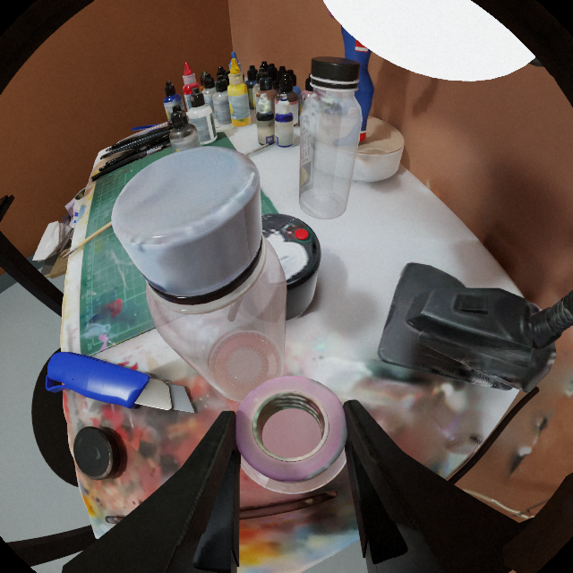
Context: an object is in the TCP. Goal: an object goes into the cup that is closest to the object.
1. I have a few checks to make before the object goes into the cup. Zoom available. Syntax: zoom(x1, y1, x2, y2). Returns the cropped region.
zoom(180, 320, 390, 530)
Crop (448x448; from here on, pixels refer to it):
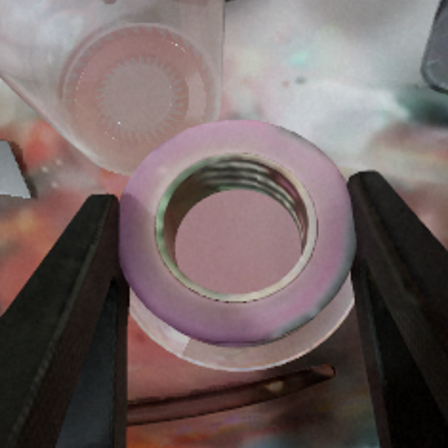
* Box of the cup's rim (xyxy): [115, 132, 363, 366]
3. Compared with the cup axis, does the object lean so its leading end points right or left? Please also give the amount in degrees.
1° right
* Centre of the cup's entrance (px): [240, 250]
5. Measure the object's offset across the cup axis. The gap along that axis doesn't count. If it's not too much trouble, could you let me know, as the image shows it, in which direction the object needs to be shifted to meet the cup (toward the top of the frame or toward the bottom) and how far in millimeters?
Toward the bottom of the frame, 1.2 mm
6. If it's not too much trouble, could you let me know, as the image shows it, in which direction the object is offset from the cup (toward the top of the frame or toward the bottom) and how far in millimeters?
Toward the top of the frame, 1.2 mm
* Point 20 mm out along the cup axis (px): [240, 253]
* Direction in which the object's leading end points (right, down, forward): [0.04, 0.71, 0.70]
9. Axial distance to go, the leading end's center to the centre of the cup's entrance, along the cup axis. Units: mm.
Can't tell exactly when looking along the axis: about 0 to 12 mm. A side view would settle it.
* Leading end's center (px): [237, 246]
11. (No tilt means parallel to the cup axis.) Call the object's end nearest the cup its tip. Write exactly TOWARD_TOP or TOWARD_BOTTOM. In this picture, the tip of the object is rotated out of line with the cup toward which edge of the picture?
TOWARD_BOTTOM
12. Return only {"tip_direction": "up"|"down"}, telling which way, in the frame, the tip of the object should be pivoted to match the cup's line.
{"tip_direction": "up"}
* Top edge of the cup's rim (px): [239, 131]
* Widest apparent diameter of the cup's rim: 249 px
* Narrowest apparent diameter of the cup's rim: 233 px
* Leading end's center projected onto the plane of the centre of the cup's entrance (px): [237, 245]
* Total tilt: 14°
